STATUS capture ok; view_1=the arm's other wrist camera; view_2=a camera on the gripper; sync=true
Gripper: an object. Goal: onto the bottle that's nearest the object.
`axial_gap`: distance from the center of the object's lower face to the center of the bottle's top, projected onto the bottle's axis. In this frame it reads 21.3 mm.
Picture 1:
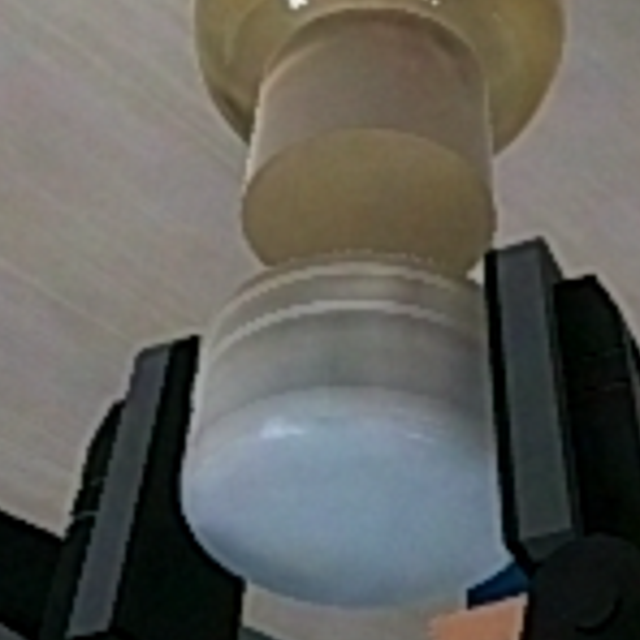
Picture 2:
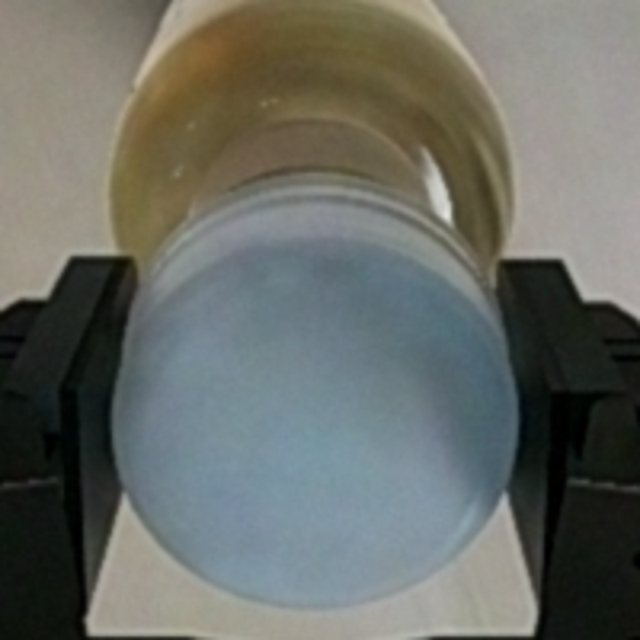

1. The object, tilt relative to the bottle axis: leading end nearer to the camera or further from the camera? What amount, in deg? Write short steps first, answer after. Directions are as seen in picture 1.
If it were straight, the object would be seen about 54° from end-on
It's seen about 53° from end-on
Its rear end leans 54 - 53 = 1° nearer to the camera, so its leading end points further from the camera
Answer: 1° further
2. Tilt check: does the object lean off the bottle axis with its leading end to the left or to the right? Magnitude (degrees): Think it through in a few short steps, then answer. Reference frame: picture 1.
Leading end at (367, 364)
20 mm back along its center line: (357, 517)
If it were straight, that would be at (360, 519)
The difference has a component of 2.5 px to the left
At about 9.15 px/mm, that's 2.5 / 9.15 = 0.3 mm
Its rear end leans asin(0.3 / 20) = 1° that way, so its leading end points to the right
Answer: 1° right
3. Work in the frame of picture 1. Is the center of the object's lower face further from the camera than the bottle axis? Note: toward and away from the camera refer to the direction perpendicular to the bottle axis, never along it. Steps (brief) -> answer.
Picture 1: leading end at (367, 364), bottle at (368, 221)
Picture 2: leading end at (315, 351), bottle at (312, 300)
Let g be the gap along the axis, d the offset away from picture 1's camera, and s the offset to the right in picture 1
s ≈ 0.7 mm
In picture 1 it looks 17.3 mm out along the axis: 0.74 g + 0.67 d = 17.3
In picture 2 it looks 5.5 mm out along the axis: 0.36 g - 0.83 d - 0.42 s = 5.5
Solving: g = 21.3 mm, d = 2.3 mm
Answer: Yes
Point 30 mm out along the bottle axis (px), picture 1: (358, 415)
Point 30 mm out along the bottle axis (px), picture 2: (312, 405)
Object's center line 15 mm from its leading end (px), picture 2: (316, 415)
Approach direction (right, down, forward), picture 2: [-0.04, -0.26, 0.96]
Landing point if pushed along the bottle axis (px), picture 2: (315, 283)
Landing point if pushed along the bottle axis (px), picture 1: (373, 233)
